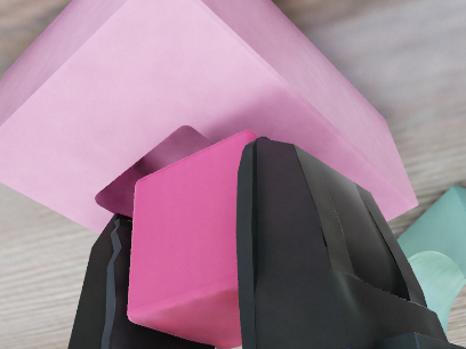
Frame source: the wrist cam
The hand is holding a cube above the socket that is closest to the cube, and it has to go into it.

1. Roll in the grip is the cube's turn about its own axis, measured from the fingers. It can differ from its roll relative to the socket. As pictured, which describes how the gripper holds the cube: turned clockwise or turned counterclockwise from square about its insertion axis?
It's held turned clockwise from square.

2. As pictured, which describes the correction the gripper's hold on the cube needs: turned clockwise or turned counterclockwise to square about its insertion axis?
It needs to be turned counterclockwise.

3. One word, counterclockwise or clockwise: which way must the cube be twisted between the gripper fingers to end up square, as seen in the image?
counterclockwise

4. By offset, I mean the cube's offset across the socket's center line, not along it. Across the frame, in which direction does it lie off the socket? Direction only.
right

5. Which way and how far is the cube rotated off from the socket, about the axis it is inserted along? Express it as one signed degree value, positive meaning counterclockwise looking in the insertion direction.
-7°

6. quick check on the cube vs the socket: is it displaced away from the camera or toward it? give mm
toward the camera, 9.0 mm

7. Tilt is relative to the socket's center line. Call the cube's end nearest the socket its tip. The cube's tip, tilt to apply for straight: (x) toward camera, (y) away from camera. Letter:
y

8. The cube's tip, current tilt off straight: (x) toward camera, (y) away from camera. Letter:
x
